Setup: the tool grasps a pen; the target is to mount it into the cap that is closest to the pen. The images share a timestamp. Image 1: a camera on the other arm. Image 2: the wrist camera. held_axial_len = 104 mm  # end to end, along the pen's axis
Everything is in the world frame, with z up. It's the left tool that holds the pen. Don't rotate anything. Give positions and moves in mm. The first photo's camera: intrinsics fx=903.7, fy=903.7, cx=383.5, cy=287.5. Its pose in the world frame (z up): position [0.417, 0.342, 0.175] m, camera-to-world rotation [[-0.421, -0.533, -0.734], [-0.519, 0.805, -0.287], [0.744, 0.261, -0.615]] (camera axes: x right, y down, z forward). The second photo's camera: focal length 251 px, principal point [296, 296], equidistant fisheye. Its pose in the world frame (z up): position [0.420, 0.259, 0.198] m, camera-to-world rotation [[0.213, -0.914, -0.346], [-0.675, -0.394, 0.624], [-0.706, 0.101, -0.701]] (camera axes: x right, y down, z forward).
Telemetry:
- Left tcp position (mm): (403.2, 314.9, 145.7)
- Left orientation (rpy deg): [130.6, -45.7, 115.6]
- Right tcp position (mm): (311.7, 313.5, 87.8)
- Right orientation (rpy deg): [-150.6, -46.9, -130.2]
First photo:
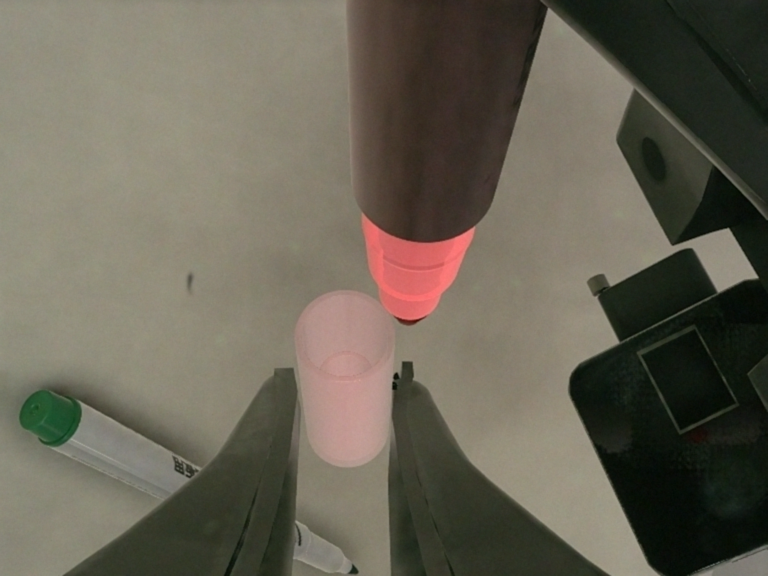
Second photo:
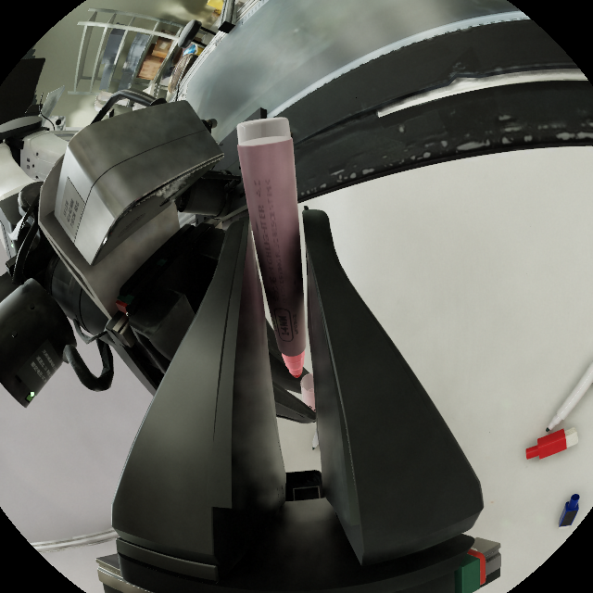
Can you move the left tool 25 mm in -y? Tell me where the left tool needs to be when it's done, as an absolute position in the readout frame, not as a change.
(403.2, 289.9, 145.7)
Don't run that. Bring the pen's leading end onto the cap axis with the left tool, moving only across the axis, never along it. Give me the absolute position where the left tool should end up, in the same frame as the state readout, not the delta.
(407.2, 313.8, 137.8)
